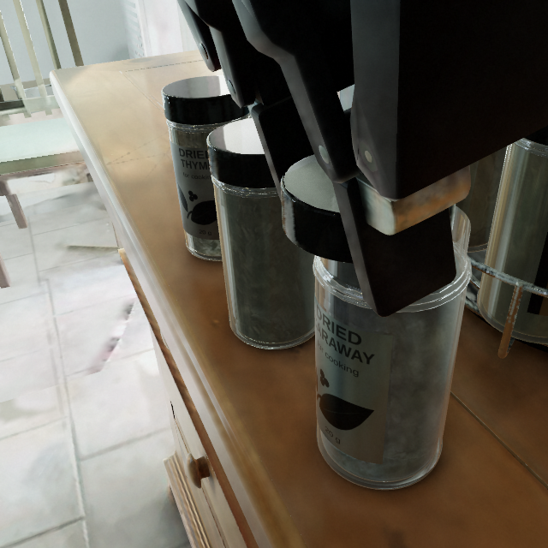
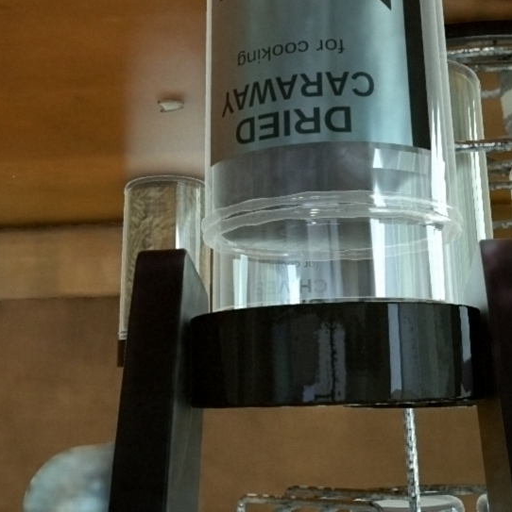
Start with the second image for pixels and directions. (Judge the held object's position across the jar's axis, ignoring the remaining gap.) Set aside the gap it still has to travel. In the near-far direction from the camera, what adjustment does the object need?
Move it farther from the camera.
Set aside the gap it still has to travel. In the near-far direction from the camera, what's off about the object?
It's too near the camera.
